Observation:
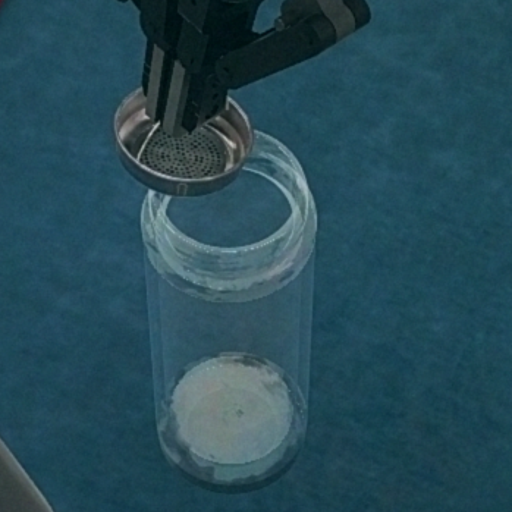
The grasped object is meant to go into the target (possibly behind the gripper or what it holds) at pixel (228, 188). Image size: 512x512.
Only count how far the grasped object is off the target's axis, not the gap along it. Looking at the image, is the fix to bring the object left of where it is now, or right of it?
The fix is to bring it right.
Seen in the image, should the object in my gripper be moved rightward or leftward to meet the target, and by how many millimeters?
Rightward, 18.1 mm
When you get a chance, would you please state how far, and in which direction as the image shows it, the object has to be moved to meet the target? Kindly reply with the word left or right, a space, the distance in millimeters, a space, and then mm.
right 18.1 mm
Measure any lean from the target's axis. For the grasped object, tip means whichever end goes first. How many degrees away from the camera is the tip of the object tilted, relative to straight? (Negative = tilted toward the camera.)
-8°
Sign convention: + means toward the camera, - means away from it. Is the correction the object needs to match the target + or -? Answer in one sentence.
The correction is +.
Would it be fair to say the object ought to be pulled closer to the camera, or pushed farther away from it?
pulled
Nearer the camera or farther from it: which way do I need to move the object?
Nearer the camera.
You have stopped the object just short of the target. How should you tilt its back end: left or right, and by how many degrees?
Left, 8°
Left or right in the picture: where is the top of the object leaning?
Right
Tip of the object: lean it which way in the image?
Right
